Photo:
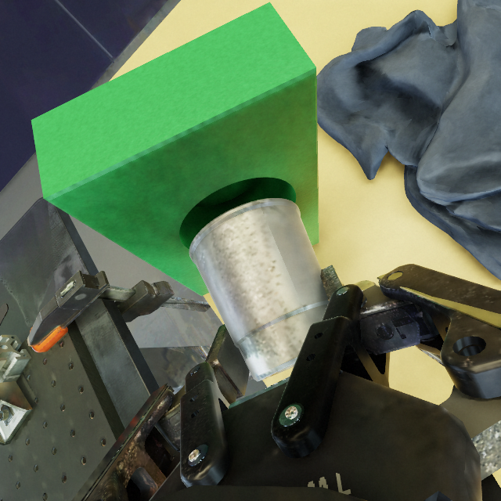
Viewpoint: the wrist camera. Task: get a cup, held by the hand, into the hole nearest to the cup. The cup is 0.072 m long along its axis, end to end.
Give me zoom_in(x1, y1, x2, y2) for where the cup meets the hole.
zoom_in(90, 140, 350, 400)
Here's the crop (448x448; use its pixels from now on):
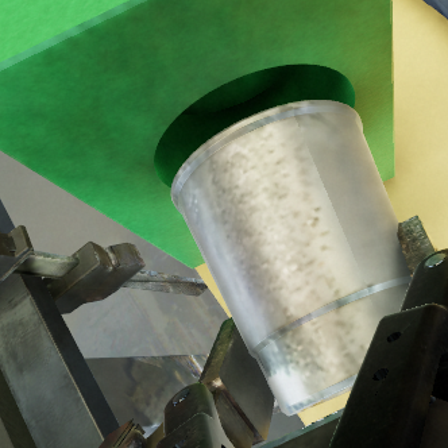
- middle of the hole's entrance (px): (258, 138)
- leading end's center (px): (268, 163)
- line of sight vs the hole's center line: 62°
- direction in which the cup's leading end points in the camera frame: [-0.38, -0.85, 0.37]
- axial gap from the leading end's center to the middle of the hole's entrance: 7.2 mm
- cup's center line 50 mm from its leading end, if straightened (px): (331, 308)
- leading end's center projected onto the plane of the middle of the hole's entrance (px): (260, 145)
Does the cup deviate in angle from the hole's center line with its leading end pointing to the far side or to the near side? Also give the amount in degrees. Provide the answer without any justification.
near side, 1°
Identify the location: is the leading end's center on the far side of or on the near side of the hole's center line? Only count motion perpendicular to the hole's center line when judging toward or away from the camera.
far side
